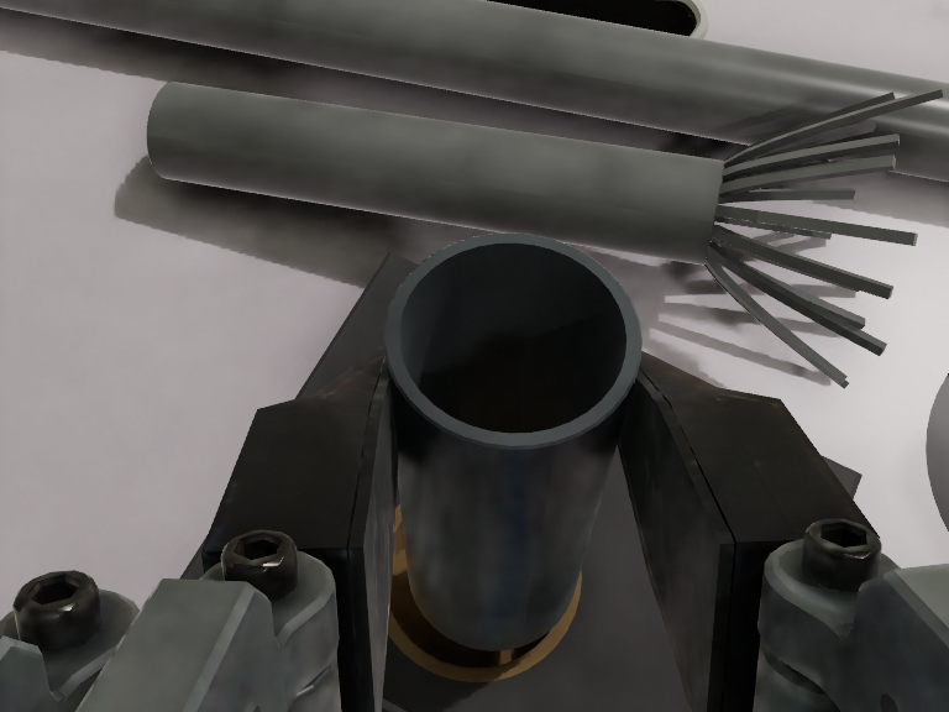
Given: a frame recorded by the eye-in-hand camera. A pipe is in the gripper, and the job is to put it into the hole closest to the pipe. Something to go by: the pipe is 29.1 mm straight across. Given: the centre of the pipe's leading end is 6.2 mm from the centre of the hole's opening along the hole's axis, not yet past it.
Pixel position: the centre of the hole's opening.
[476, 572]

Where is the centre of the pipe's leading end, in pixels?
[492, 566]

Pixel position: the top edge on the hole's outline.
[476, 483]

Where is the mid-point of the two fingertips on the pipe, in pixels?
[502, 364]

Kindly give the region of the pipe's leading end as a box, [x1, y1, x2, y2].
[408, 489, 576, 650]

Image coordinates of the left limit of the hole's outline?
[383, 572]

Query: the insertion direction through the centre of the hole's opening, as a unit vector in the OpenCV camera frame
[-0.02, 0.41, 0.91]

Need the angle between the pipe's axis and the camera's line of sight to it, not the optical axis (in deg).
21

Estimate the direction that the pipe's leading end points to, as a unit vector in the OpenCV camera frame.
[-0.02, 0.53, 0.85]

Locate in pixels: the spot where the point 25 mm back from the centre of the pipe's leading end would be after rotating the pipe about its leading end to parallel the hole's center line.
[499, 529]

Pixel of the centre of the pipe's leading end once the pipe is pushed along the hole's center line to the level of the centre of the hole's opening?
[491, 574]

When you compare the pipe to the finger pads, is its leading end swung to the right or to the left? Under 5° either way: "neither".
neither

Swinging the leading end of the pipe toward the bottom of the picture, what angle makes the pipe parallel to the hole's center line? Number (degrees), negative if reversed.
-8

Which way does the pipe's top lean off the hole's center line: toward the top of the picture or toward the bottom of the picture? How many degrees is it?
8° up

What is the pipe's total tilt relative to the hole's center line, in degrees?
8
